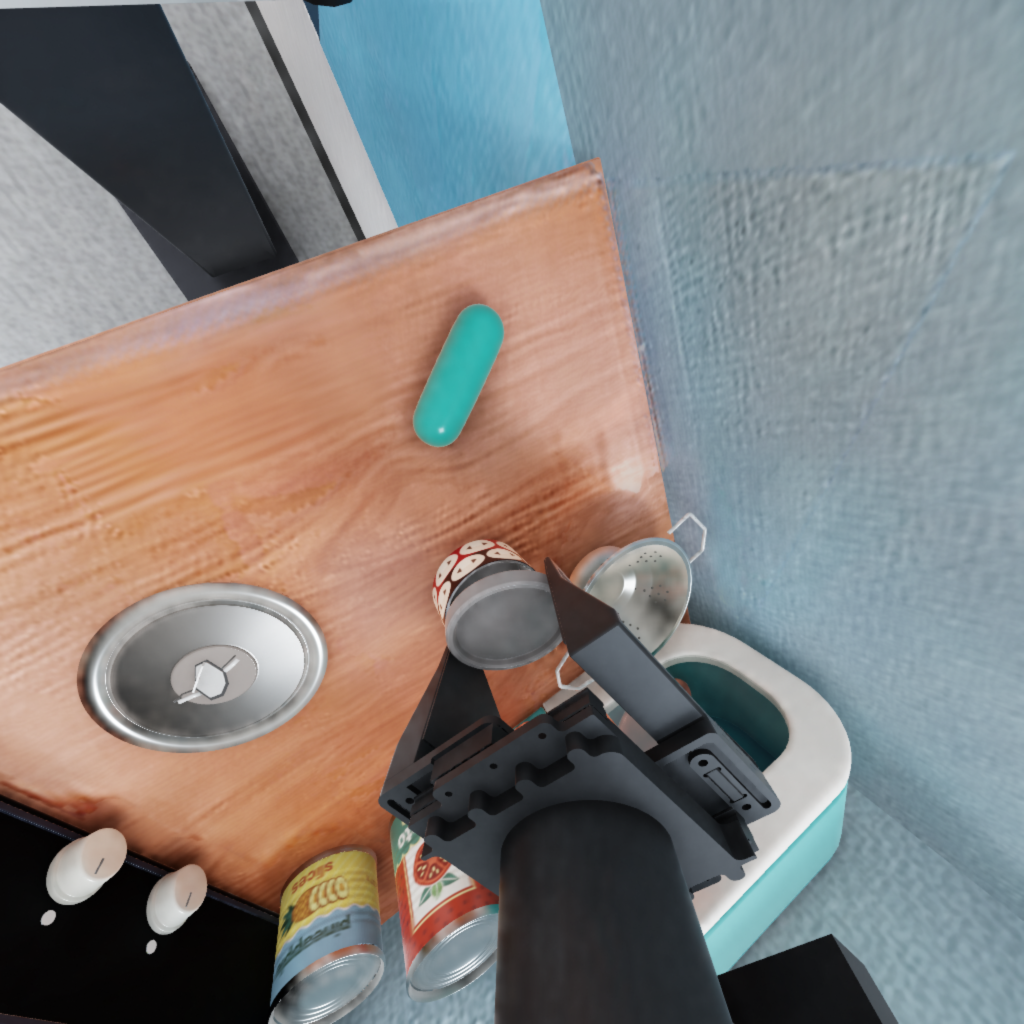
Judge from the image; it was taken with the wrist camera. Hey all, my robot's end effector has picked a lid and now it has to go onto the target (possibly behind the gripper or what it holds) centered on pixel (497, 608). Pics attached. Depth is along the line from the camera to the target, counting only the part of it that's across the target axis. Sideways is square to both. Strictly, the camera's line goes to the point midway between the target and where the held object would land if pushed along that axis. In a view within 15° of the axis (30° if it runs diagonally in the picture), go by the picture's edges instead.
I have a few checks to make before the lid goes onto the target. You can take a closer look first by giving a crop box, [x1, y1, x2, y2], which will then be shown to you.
[300, 470, 560, 730]
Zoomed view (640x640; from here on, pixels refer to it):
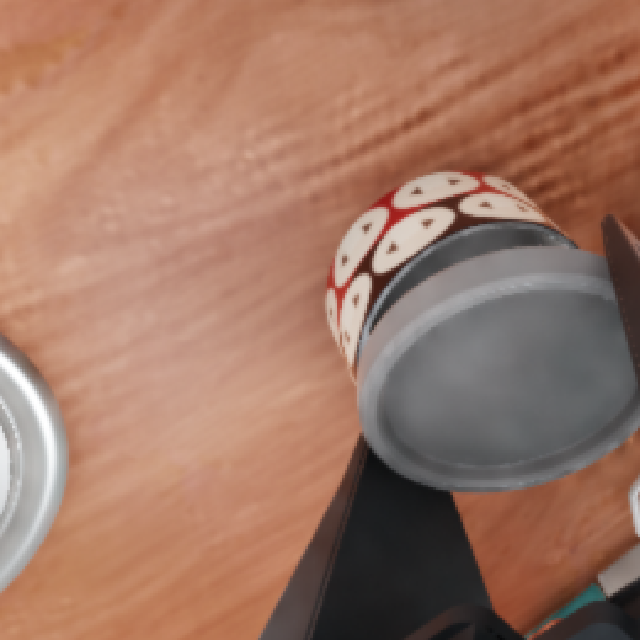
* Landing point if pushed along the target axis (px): (479, 315)
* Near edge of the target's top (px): (420, 250)
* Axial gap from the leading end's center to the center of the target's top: 19.3 mm
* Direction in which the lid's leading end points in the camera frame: [-0.21, -0.54, 0.81]
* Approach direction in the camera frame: [-0.41, -0.31, 0.86]

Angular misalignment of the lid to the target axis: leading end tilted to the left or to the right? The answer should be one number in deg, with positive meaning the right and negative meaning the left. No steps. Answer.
16

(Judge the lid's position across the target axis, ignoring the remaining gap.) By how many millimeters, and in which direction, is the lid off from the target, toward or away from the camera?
7.1 mm toward the camera

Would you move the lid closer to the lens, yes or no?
No

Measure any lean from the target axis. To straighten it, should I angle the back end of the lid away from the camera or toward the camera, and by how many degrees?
Toward the camera, 7 degrees
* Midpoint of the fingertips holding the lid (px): (510, 319)
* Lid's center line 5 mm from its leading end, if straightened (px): (522, 374)
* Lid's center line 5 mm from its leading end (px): (517, 379)
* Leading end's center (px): (512, 361)
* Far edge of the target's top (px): (542, 419)
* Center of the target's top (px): (485, 340)
